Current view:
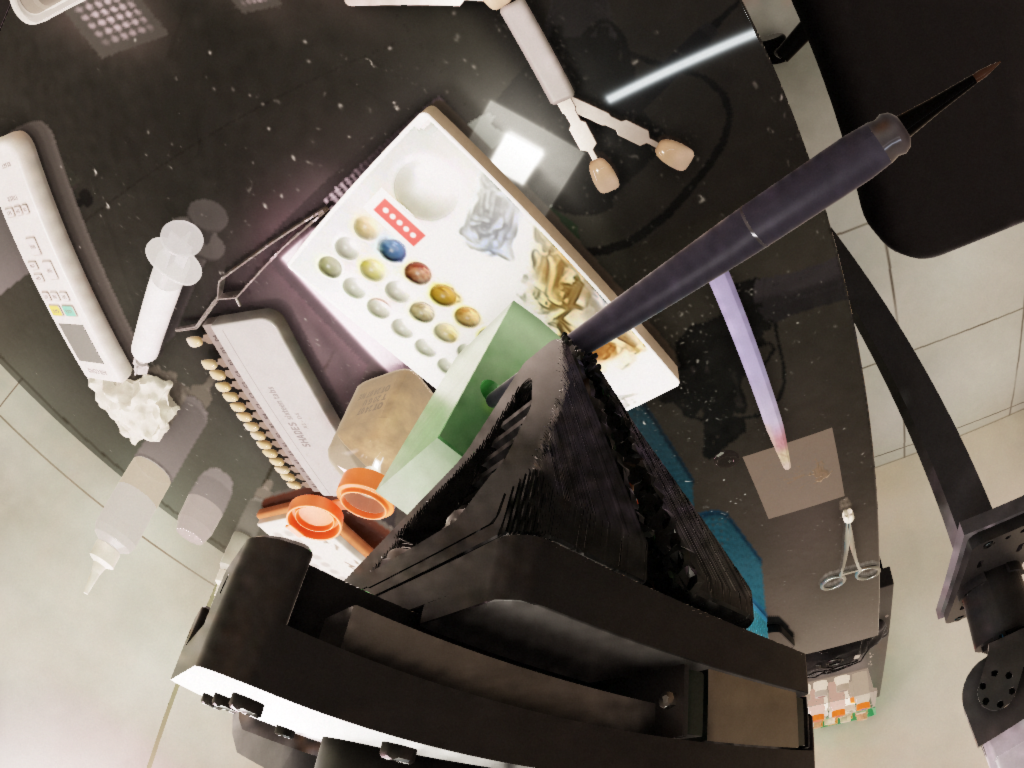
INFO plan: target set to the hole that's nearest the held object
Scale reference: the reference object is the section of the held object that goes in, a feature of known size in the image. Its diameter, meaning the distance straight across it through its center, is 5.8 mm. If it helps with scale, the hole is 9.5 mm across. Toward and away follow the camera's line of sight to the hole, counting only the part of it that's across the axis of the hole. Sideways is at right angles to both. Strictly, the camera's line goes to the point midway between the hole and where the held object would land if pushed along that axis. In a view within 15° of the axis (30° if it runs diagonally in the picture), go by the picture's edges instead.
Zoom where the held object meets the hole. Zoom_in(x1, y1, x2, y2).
zoom_in(430, 370, 530, 470)
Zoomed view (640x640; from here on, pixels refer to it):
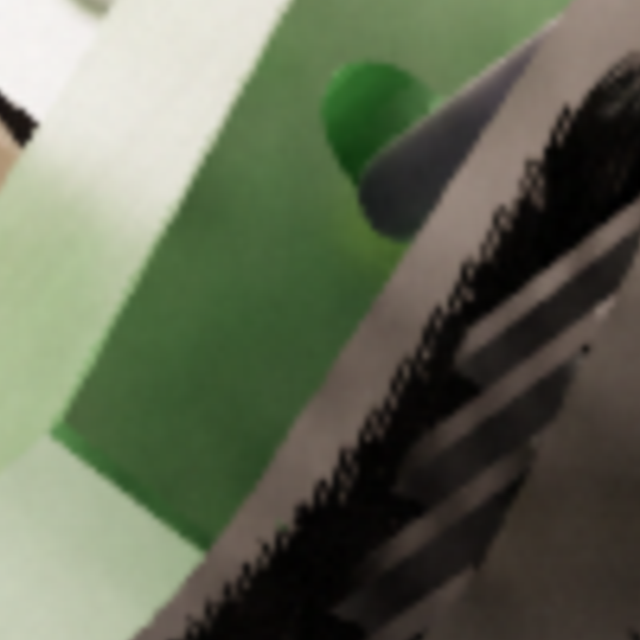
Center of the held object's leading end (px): [386, 208]
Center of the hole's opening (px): [401, 143]
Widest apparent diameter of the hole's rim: 191 px
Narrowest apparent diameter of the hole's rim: 122 px
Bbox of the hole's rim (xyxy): [322, 62, 477, 226]
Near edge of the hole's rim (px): [352, 184]
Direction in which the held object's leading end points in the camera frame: [-0.58, 0.39, 0.72]
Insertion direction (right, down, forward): [-0.61, 0.51, 0.61]

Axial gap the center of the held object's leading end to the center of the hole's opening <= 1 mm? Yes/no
Yes
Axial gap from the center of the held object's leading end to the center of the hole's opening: 0.6 mm
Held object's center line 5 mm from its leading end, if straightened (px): [447, 156]
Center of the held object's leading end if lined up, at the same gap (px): [408, 137]
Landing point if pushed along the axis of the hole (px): [378, 214]

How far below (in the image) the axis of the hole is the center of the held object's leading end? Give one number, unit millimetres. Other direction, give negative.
1.9

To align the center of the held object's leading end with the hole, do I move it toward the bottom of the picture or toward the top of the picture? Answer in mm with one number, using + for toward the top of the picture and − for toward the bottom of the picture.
1.9

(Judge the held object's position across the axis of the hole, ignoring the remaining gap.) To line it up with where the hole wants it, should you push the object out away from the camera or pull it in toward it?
Push out

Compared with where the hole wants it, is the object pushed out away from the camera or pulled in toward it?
Pulled in

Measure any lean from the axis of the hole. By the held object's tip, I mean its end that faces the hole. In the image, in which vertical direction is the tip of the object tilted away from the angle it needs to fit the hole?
Up
